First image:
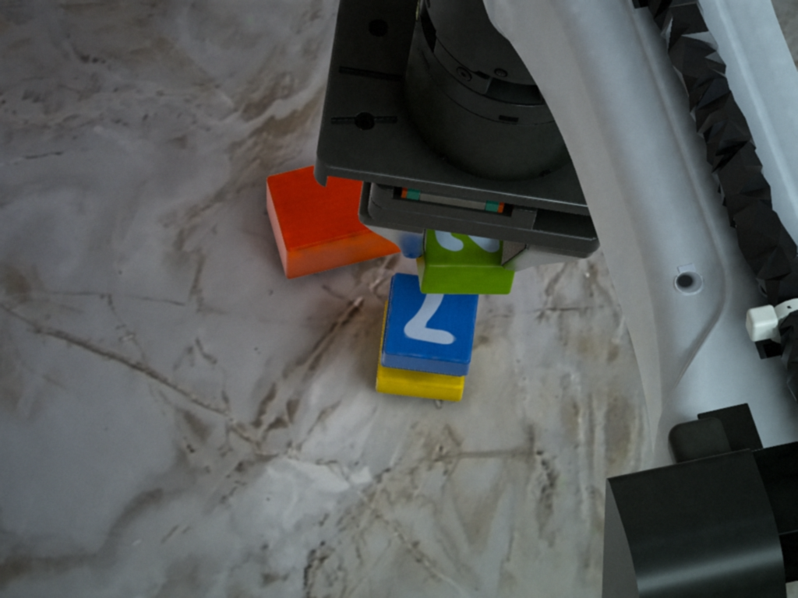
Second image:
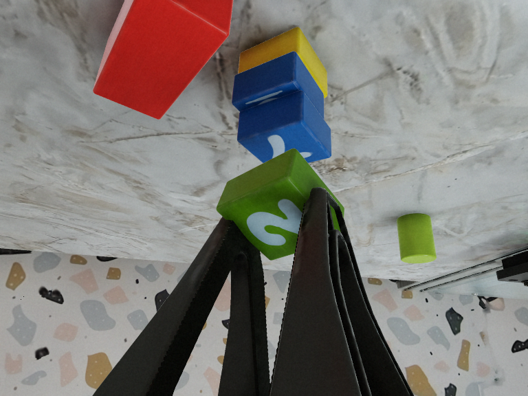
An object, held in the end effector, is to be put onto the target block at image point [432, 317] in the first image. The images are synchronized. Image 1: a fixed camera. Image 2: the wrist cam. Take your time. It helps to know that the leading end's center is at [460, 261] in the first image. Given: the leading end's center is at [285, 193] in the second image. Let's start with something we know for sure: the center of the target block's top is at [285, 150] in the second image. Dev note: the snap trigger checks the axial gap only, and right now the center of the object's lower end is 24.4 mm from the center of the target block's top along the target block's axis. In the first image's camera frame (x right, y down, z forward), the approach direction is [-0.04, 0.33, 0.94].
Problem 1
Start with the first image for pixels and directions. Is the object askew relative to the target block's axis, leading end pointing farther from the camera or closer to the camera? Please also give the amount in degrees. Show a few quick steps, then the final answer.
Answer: Leading end at [460, 261]
10 mm back along its center line: [464, 240]
If it were straight, that would be at [462, 251]
The difference has a component of 11.7 px farther from the camera
At about 3.0 px/mm, that's 11.7 / 3.0 = 3.9 mm
Its tail end leans asin(3.9 / 10) = 23° that way, so its leading end points closer to the camera
Answer: 23° closer
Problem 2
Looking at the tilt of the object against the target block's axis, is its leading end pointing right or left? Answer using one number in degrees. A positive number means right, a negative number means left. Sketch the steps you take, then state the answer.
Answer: Leading end at [460, 261]
10 mm back along its center line: [464, 240]
If it were straight, that would be at [462, 251]
The difference has a component of 1.1 px right
At about 3.2 px/mm, that's 1.1 / 3.2 = 0.3 mm
Its tail end leans asin(0.3 / 10) = 2° that way, so its leading end points left
Answer: -2
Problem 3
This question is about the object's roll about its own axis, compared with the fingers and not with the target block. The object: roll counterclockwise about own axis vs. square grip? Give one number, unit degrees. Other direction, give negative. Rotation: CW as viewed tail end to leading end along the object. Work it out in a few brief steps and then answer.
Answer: Across its leading end, its midline runs from [415, 261] to [505, 262]
Square in the fingers, that would run from [415, 255] to [505, 268]
So it's rolled about 11° counterclockwise
Answer: 11
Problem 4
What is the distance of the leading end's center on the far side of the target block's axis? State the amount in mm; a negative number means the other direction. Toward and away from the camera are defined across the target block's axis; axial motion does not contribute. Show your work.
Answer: The first image: leading end at [460, 261], target block at [432, 317]
The second image: leading end at [285, 193], target block at [285, 150]
Let g be the gap along the axis, d the offset away from the first image's camera, and s the offset to the right in the first image
s ≈ 6.2 mm
In the first image it looks 18.4 mm out along the axis: 0.33 g + 0.94 d - 0.01 s = 18.4
In the second image it looks 14.2 mm out along the axis: 0.85 g - 0.46 d - 0.24 s = 14.2
Solving: g = 24.4 mm, d = 11.1 mm
Answer: 11.1
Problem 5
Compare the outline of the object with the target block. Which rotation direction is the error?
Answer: Counterclockwise
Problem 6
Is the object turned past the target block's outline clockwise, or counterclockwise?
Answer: counterclockwise
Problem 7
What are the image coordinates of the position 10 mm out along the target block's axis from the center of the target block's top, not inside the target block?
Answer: [433, 306]
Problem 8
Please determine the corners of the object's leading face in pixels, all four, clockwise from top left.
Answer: [410, 227], [499, 229], [510, 296], [420, 295]
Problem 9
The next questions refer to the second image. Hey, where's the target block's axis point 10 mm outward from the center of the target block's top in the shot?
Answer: [284, 173]
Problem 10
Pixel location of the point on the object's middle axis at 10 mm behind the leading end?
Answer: [279, 215]
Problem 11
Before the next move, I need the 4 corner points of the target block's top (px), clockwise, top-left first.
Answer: [235, 141], [301, 121], [333, 158], [273, 172]
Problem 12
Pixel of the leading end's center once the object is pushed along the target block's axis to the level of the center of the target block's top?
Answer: [287, 131]
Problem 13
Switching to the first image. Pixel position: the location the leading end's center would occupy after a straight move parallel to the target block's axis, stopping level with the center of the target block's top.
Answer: [456, 287]
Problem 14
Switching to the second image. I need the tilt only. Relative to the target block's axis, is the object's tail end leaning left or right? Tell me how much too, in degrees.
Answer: 9° left
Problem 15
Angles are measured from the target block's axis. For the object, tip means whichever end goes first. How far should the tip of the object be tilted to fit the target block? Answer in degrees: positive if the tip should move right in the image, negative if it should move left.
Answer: -9°
